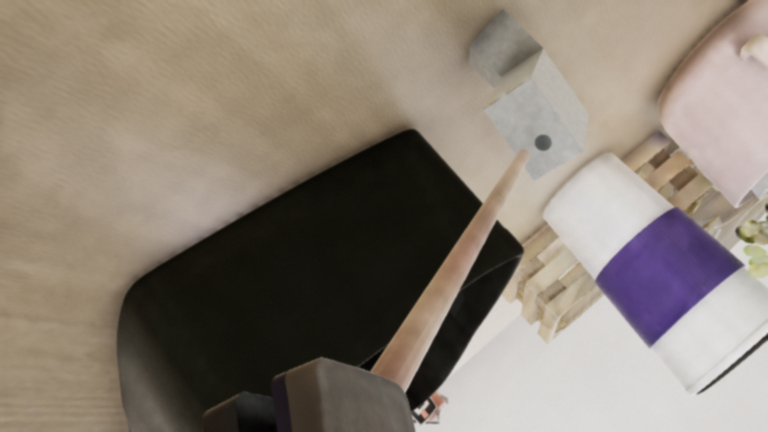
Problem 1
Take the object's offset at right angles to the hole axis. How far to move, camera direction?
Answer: 3 mm toward the camera.

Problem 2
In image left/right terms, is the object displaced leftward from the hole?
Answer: Yes

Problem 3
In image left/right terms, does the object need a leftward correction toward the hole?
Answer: No

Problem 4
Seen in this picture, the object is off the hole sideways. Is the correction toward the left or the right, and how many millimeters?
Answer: Toward the right, 5 mm

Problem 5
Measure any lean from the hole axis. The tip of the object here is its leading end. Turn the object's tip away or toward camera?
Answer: toward

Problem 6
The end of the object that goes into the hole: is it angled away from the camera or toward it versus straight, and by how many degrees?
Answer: Away from the camera, 3°

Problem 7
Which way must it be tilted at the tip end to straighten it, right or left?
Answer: left

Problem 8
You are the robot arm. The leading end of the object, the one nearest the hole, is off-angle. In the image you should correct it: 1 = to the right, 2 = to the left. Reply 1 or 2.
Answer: 2

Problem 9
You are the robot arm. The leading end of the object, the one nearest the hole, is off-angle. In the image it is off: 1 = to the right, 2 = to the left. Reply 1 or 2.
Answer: 1
